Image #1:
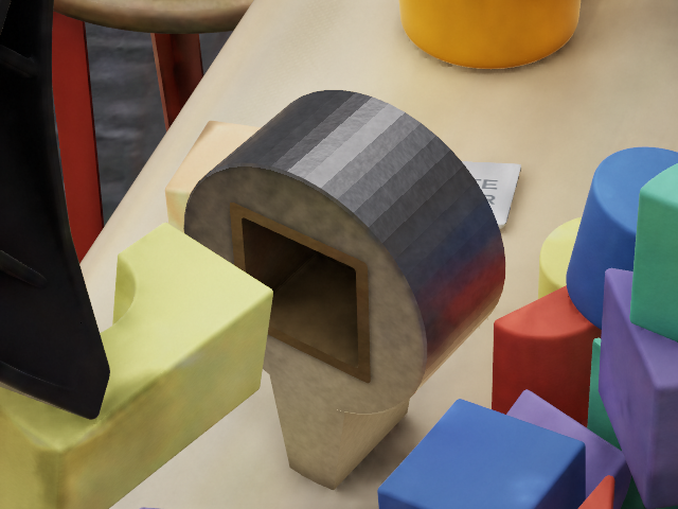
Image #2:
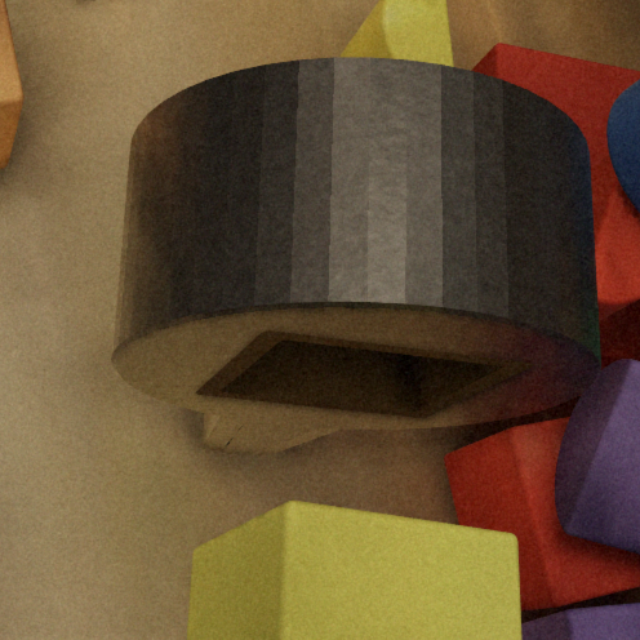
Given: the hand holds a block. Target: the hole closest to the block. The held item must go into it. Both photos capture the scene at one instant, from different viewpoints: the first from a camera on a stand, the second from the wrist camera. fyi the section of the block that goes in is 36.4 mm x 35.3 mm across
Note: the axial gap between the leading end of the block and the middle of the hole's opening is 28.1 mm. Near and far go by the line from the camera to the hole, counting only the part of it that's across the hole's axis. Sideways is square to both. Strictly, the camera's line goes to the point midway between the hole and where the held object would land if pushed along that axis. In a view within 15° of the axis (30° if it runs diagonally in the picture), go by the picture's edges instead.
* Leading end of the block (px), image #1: (214, 304)
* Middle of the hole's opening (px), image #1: (300, 293)
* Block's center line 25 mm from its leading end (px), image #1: (148, 352)
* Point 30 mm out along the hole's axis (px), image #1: (231, 358)
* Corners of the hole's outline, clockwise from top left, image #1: (241, 216), (355, 268), (358, 369), (248, 316)
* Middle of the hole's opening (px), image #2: (355, 379)
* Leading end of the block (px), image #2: (349, 539)
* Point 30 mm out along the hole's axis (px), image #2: (351, 563)
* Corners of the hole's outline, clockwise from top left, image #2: (219, 391), (282, 339), (505, 366), (413, 412)
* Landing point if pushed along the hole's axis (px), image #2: (352, 355)
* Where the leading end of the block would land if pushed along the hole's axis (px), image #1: (280, 244)

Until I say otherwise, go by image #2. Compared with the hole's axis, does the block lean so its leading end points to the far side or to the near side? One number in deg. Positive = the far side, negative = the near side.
6

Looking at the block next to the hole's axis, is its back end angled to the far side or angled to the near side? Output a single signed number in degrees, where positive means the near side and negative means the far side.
6

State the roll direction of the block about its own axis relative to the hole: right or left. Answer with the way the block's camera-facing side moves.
Right

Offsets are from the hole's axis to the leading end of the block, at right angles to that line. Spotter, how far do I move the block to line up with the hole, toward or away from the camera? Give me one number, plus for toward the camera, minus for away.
-15.5 mm

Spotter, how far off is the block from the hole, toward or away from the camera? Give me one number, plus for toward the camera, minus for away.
+15.5 mm

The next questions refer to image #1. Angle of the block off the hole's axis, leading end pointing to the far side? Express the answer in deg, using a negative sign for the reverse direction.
3
